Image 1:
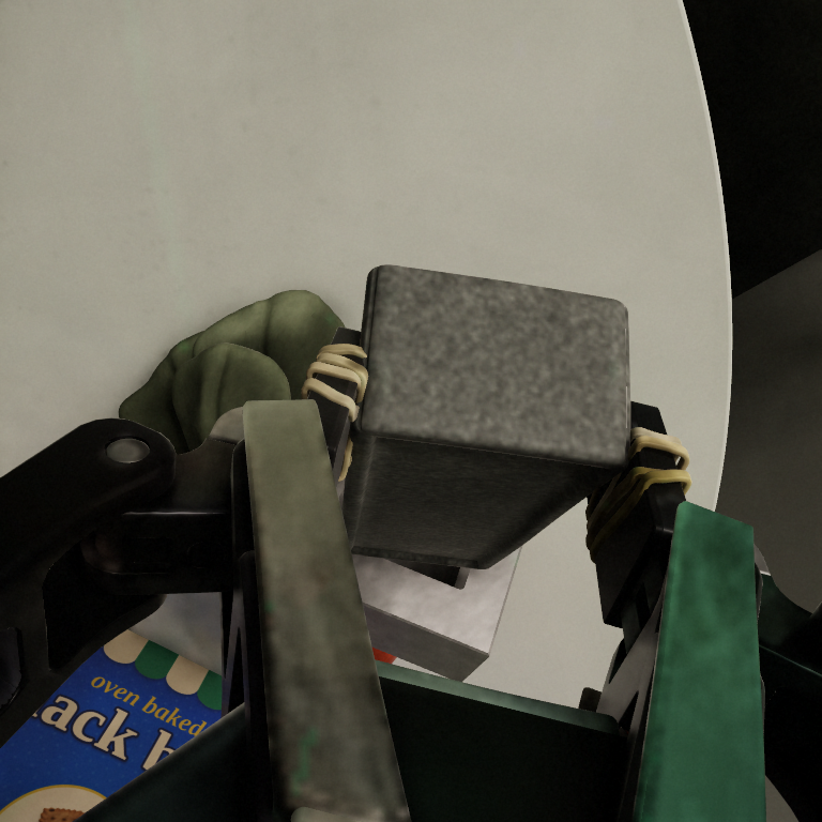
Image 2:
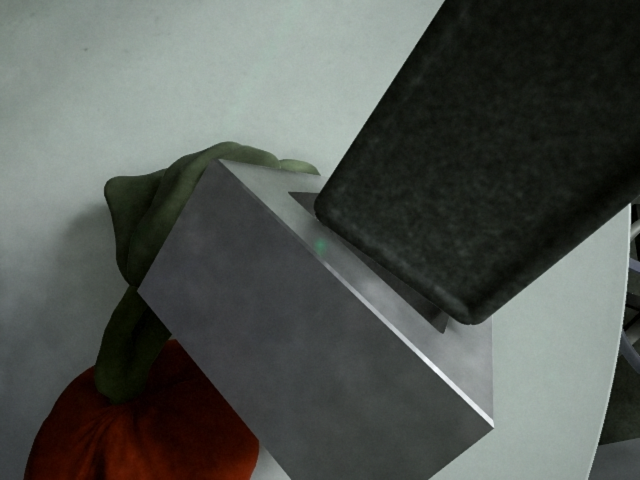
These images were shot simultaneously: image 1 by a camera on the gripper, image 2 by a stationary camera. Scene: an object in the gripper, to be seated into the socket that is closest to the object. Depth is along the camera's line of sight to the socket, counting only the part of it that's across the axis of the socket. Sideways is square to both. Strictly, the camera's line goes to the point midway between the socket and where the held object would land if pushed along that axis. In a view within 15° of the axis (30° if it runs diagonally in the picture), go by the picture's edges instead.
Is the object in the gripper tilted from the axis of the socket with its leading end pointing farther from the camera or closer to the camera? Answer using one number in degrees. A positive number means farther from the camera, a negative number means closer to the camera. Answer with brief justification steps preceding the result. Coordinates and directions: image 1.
Leading end at [417, 513]
50 mm back along its center line: [438, 473]
If it were straight, that would be at [446, 443]
The difference has a component of 28.9 px closer to the camera
At about 3.32 px/mm, that's 28.9 / 3.32 = 8.7 mm
Its back end leans asin(8.7 / 50) = 10° that way, so its leading end points farther from the camera
So: 10
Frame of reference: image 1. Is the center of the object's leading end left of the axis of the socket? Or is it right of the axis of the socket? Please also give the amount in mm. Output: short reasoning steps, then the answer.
Leading end at [417, 513], socket at [406, 513]
Gap along the axis ≈ 3.9 mm
Pushed straight in, it lands at [415, 518]
Its miss has a component of 10.2 px right
Scale that way ≈ 3.06 px/mm
Offset = 10.2 / 3.06 = 3.3 mm
So: right, 3.3 mm
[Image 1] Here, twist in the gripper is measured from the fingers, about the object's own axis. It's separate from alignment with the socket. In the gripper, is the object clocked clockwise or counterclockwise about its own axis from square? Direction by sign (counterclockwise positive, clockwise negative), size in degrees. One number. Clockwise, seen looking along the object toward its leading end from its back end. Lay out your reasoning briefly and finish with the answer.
Across its leading end, its midline runs from [347, 505] to [486, 522]
Square in the fingers, that would run from [348, 497] to [485, 529]
So it's rolled about 7° counterclockwise
So: 7
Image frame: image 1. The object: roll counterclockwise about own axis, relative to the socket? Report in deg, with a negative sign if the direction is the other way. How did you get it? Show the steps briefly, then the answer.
Across its leading end, its midline runs from [347, 505] to [486, 522]
Matched to the socket, that would run from [352, 487] to [482, 540]
So it's rolled about 15° counterclockwise
So: 15
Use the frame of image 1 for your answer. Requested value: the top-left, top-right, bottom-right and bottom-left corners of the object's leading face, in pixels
[353, 458], [489, 475], [483, 570], [340, 554]
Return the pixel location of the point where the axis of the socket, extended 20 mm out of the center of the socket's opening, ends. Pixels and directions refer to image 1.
[415, 489]
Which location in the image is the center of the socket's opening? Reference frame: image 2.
[377, 249]
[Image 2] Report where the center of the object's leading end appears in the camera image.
[395, 246]
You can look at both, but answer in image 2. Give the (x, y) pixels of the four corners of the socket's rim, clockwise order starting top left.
[284, 190], [335, 193], [456, 298], [442, 335]
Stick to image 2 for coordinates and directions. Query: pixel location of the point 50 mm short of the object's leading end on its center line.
[542, 76]
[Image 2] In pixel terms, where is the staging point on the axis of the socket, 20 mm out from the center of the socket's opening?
[425, 192]
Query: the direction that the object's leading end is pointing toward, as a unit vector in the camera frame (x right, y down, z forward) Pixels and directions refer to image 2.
[-0.50, 0.71, 0.50]
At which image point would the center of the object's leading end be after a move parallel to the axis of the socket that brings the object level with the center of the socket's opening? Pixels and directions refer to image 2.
[386, 257]
